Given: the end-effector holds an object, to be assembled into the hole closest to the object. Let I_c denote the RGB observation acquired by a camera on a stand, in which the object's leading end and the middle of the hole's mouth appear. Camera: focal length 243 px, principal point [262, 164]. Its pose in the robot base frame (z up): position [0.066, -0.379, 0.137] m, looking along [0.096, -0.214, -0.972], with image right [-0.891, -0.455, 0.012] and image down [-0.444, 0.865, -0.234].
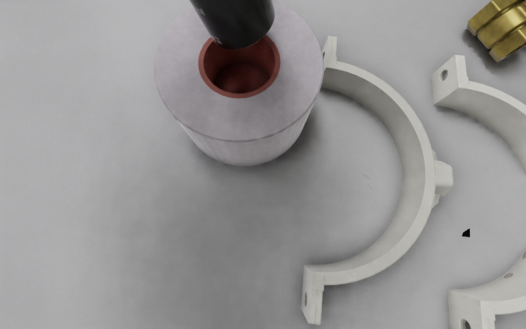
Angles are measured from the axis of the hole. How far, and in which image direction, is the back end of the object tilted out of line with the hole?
15.6° to the left

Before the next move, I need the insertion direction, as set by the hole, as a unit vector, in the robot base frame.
[0.00, 0.00, -1.00]

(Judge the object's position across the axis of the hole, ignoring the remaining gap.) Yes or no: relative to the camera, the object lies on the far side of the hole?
Yes

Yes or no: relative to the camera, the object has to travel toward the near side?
Yes

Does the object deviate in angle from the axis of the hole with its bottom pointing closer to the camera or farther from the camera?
closer

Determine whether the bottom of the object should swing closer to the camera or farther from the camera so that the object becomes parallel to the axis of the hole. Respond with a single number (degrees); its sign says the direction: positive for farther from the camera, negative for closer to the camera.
6.5

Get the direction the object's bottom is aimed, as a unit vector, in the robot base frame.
[-0.28, -0.06, -0.96]
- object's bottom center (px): [242, 23]
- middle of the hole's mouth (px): [239, 61]
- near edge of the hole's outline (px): [242, 93]
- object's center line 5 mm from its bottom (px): [238, 13]
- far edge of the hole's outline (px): [236, 30]
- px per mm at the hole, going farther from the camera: 2.0
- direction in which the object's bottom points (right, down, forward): [0.27, 0.30, 0.92]
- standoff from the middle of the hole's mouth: 10.9 mm
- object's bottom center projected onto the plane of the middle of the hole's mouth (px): [244, 42]
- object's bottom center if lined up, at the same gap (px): [237, 43]
